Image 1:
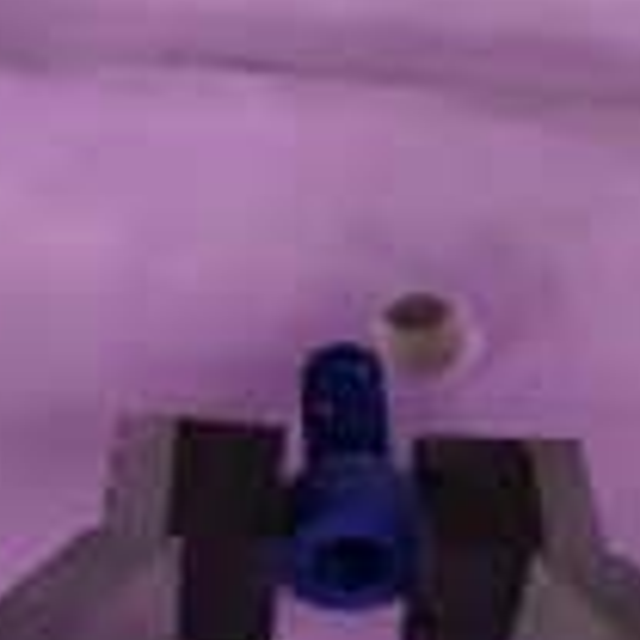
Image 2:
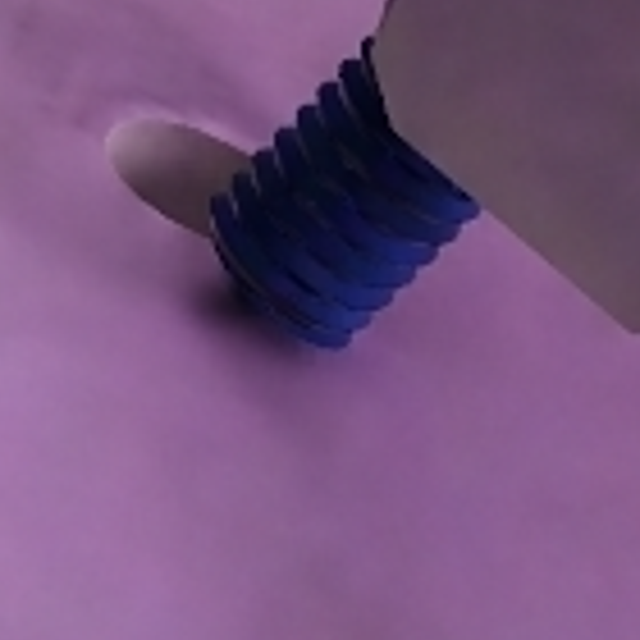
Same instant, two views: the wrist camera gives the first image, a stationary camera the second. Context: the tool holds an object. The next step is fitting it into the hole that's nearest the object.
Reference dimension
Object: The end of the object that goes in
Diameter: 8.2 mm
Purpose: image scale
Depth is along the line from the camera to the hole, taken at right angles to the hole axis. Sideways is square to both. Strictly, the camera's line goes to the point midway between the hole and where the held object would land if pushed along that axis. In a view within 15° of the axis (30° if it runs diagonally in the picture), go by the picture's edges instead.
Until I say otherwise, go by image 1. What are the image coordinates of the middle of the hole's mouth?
[422, 335]
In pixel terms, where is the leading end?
[342, 371]
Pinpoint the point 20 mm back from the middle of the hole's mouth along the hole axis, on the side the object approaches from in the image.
[435, 414]
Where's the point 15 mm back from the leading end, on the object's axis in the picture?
[345, 469]
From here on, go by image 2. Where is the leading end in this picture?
[275, 275]
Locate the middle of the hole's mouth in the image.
[206, 181]
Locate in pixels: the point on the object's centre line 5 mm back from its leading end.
[359, 193]
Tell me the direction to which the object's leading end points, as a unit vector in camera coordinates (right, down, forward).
[-0.58, 0.61, 0.54]
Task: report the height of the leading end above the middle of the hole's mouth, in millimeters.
1.3
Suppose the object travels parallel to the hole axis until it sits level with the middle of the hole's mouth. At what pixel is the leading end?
[261, 301]
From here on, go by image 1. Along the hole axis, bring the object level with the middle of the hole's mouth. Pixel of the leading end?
[342, 366]
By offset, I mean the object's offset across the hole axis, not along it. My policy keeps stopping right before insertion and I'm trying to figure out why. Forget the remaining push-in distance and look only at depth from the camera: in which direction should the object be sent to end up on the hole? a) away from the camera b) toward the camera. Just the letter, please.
b
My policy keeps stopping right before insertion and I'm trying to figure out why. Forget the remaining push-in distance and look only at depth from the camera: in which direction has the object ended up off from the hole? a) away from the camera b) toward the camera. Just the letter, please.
a
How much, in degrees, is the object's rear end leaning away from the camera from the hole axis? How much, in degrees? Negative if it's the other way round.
16
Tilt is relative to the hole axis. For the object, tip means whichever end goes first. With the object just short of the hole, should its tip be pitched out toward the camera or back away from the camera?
Back away from the camera
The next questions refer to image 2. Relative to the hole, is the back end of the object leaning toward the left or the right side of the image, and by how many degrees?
Toward the right side, 15 degrees
